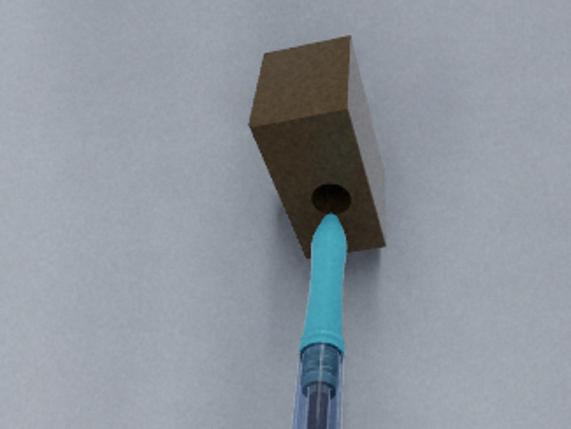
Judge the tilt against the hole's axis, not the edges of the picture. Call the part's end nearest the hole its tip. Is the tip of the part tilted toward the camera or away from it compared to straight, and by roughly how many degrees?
Away from the camera, 4°
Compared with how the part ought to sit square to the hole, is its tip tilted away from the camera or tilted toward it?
Away from the camera
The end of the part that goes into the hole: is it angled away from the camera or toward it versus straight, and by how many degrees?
Away from the camera, 4°
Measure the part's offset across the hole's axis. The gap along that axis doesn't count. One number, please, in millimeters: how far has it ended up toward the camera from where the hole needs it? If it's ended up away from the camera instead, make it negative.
-1.9 mm
